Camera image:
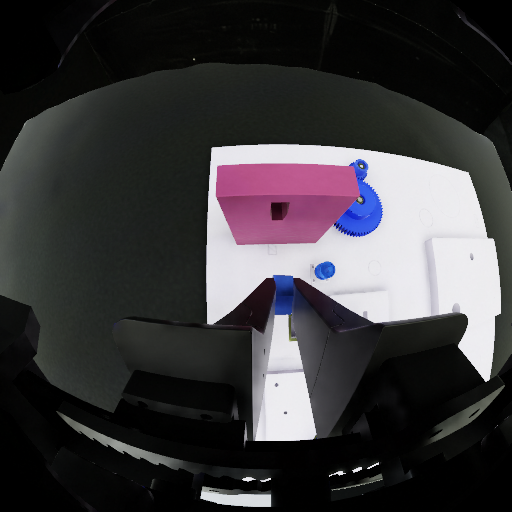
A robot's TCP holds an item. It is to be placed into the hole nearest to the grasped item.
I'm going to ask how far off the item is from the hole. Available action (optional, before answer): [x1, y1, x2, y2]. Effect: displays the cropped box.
[190, 180, 360, 350]
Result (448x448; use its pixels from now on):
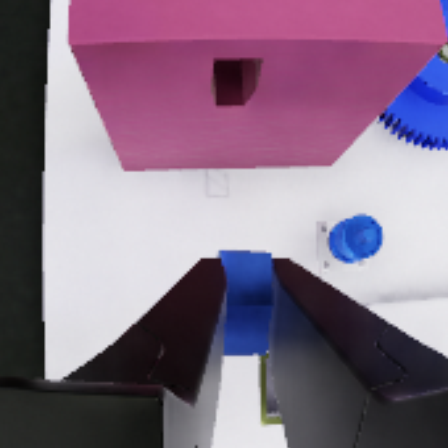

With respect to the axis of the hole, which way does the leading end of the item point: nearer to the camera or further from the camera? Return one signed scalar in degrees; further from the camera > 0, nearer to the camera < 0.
+16

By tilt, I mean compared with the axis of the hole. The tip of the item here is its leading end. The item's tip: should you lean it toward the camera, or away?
toward

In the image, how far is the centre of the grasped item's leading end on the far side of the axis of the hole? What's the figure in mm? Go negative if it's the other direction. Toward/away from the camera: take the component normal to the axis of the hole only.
0
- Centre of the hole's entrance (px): (234, 85)
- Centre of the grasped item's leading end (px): (241, 248)
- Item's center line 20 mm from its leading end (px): (242, 345)
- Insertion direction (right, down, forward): [-0.02, -0.98, 0.19]
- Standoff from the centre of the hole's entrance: 35 mm
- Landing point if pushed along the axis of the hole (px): (233, 85)
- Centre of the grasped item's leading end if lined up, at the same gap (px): (242, 247)
